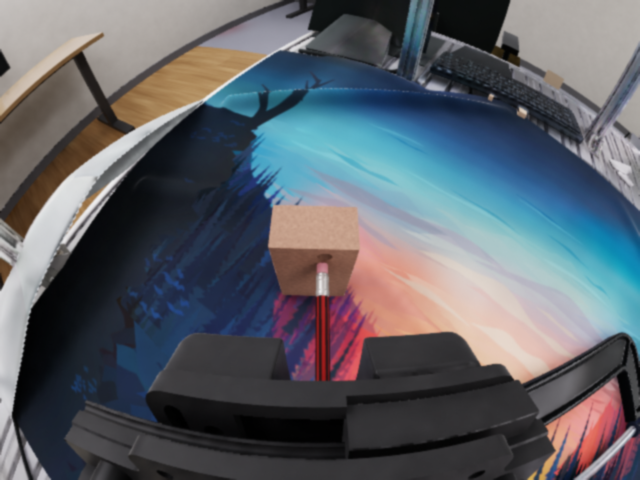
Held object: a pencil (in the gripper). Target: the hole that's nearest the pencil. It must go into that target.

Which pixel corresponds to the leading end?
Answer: x=322, y=264
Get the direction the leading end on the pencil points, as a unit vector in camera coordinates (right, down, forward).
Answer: [0.00, -0.88, 0.48]
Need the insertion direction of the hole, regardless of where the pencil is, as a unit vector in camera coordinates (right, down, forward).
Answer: [0.01, -0.88, 0.48]
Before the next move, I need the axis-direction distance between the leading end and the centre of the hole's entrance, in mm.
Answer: 1.0 mm
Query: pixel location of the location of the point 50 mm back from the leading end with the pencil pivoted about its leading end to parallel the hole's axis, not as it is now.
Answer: x=321, y=342
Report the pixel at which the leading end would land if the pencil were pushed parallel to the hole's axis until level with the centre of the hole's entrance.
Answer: x=322, y=262
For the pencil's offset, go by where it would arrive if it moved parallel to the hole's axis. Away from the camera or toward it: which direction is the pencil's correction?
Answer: Toward the camera.
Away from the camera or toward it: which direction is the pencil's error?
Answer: Away from the camera.
